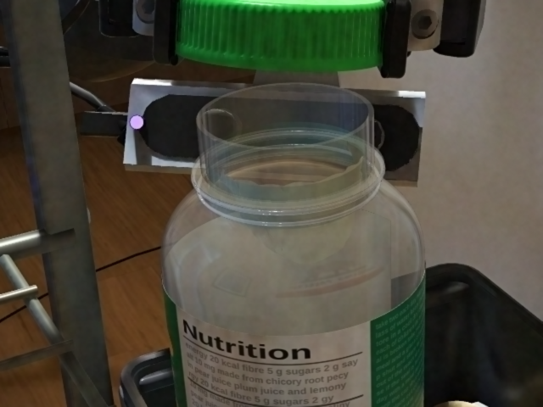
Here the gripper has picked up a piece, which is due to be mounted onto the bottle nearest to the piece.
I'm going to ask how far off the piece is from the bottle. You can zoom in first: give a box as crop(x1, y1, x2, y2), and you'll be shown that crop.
crop(150, 0, 470, 320)
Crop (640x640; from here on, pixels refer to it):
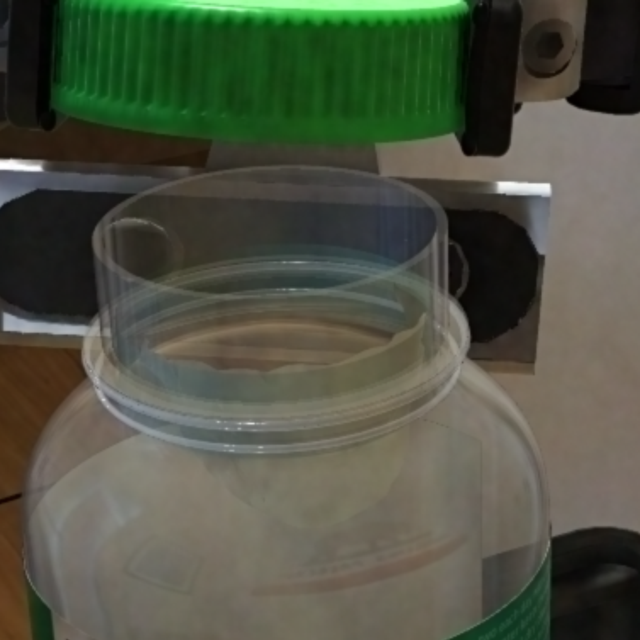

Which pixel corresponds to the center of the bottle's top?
[269, 225]

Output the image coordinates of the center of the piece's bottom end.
[257, 109]

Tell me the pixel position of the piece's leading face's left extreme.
[48, 99]

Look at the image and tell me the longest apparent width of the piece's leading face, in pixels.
421 px

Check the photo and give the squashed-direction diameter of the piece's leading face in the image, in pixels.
59 px

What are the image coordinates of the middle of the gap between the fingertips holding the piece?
[254, 80]

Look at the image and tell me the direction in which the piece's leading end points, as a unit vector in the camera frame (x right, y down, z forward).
[-0.05, 0.96, 0.28]

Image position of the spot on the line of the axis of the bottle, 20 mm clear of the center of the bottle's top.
[262, 89]

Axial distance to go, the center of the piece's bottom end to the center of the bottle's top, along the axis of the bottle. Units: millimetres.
14 mm

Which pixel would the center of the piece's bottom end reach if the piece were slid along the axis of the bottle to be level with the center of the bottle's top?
[262, 201]

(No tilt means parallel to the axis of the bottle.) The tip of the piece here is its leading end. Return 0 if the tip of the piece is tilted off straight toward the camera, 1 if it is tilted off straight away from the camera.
0

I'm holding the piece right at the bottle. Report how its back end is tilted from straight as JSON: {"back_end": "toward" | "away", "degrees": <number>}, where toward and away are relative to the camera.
{"back_end": "away", "degrees": 11}

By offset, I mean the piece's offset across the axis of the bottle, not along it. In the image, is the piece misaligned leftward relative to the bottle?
Yes

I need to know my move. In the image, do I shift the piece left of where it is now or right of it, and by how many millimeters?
Right of it, 1 mm

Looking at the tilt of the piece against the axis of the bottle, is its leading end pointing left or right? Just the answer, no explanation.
Left

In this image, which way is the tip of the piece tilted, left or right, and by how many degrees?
Left, 6 degrees

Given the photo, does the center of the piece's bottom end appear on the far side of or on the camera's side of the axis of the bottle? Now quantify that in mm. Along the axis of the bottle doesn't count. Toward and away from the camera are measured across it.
Far side, 9 mm
